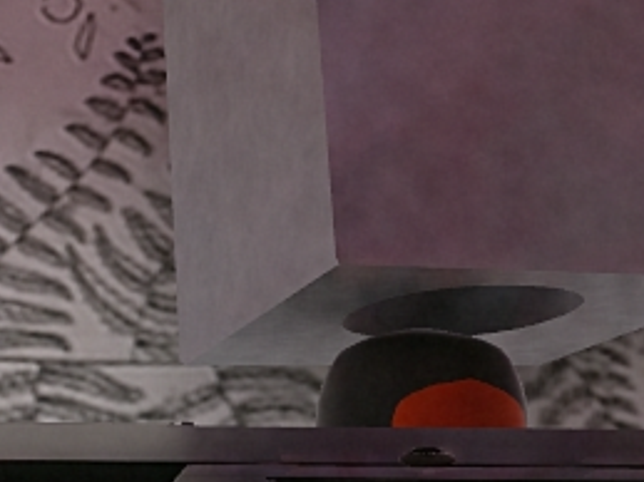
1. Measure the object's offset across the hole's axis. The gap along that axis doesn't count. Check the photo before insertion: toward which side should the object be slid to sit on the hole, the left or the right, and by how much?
The right, 4.8 mm
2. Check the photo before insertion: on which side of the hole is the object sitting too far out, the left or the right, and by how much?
The left, 4.8 mm
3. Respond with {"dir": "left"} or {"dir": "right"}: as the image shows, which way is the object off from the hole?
{"dir": "left"}
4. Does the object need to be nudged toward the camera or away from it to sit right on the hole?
Away from it
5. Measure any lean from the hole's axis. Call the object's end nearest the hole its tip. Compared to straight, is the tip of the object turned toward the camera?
No
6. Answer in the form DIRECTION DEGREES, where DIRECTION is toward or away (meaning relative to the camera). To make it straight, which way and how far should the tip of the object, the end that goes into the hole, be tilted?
toward 2
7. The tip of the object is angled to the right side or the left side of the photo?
It is angled to the right side.
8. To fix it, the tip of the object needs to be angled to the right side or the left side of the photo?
It needs to be angled to the left side.
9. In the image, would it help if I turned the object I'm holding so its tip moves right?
No
